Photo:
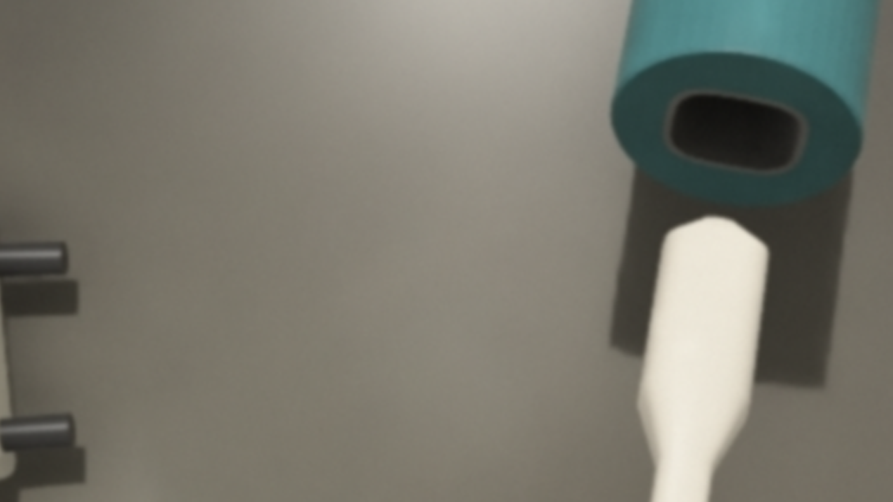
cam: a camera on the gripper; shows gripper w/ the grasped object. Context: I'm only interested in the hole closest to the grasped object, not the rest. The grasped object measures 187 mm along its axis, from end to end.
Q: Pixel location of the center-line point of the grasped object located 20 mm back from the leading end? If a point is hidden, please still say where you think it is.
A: [697, 373]
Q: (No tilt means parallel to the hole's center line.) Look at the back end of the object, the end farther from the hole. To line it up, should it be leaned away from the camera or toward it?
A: Away
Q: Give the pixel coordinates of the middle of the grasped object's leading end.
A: [718, 228]
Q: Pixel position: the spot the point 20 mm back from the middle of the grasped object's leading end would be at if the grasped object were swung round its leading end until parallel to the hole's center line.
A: [693, 377]
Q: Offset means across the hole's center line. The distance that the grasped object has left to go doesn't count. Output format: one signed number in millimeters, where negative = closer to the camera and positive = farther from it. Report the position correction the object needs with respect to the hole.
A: 5.2
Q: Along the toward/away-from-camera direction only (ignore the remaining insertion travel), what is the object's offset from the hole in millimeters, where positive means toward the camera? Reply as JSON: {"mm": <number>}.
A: {"mm": 5.2}
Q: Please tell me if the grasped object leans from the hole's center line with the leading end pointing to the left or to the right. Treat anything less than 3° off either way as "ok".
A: ok
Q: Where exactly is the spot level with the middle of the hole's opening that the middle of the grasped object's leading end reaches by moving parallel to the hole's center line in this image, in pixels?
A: [738, 106]
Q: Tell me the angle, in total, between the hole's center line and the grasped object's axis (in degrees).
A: 3
